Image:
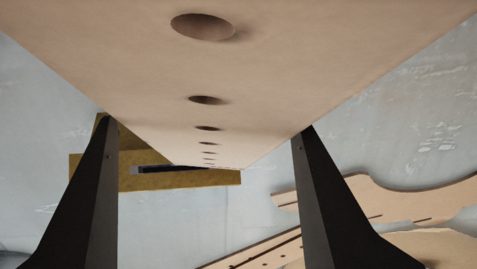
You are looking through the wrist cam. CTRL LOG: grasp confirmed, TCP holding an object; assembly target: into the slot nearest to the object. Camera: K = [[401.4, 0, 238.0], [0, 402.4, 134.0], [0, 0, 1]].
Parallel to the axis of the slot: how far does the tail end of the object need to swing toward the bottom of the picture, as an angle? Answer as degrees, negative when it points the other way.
0

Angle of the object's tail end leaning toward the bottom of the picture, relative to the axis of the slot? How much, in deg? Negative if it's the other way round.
0

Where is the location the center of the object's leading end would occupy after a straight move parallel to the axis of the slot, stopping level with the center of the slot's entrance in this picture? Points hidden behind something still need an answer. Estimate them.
(209, 164)

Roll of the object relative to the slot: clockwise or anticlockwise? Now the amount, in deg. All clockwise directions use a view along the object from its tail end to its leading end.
Clockwise, 9°

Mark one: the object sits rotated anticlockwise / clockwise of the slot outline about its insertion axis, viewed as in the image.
clockwise

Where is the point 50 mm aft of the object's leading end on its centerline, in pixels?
(208, 155)

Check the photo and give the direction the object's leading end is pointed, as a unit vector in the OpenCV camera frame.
[-0.07, 0.14, 0.99]

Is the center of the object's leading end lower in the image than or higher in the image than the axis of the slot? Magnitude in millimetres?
Higher, 1.5 mm

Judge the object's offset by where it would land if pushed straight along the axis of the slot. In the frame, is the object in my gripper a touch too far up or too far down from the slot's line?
up

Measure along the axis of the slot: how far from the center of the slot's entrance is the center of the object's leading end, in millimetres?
Unclear from nearly end-on: probably 0 to 14 mm. A look from the side would help.

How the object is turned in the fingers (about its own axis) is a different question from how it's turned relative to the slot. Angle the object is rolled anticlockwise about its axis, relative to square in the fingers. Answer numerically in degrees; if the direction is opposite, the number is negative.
-8

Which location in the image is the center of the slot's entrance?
(173, 167)

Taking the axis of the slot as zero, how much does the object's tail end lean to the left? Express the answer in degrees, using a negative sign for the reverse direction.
-1

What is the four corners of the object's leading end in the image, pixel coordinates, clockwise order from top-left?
(175, 158), (243, 164), (243, 170), (174, 164)

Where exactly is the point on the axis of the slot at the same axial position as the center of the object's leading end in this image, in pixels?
(173, 167)

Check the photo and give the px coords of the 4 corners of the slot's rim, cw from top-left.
(138, 166), (208, 161), (208, 168), (138, 173)
